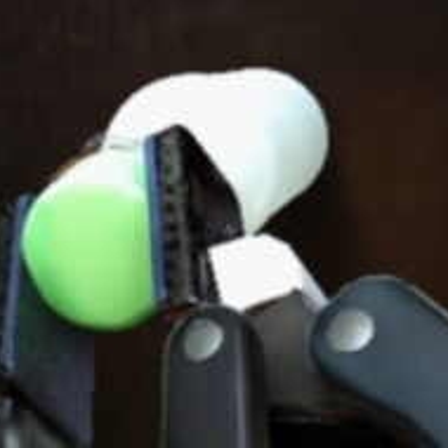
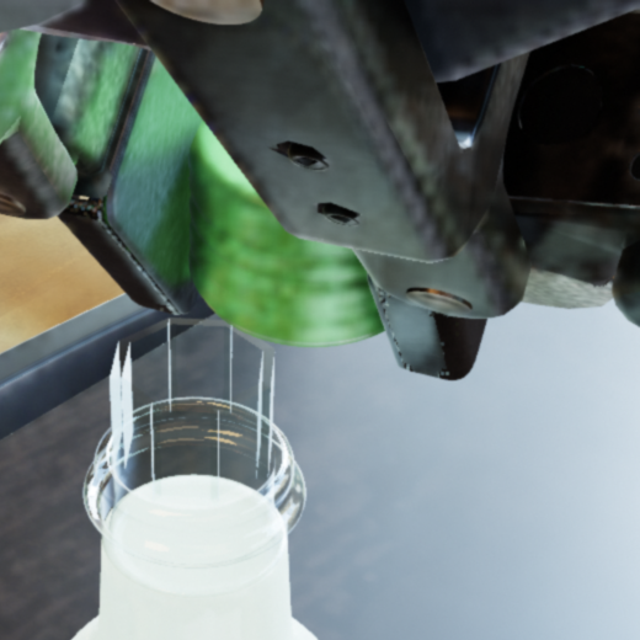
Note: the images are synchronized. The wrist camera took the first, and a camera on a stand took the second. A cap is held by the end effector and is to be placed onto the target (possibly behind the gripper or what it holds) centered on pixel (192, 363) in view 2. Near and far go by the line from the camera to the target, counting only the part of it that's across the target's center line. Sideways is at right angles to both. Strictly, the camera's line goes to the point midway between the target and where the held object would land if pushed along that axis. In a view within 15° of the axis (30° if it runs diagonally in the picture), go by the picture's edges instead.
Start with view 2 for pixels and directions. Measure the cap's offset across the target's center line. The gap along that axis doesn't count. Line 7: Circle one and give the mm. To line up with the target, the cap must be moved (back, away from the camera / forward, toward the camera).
Back, away from the camera, 9 mm
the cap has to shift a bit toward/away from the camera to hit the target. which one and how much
away, 9 mm
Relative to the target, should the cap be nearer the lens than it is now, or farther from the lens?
Farther
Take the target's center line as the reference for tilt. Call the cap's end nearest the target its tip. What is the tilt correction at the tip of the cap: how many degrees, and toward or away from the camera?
9° toward the camera
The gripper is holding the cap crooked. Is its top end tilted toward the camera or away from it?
toward
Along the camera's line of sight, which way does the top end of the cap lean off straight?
Toward the camera
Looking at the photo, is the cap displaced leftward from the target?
No
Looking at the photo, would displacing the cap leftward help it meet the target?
Yes
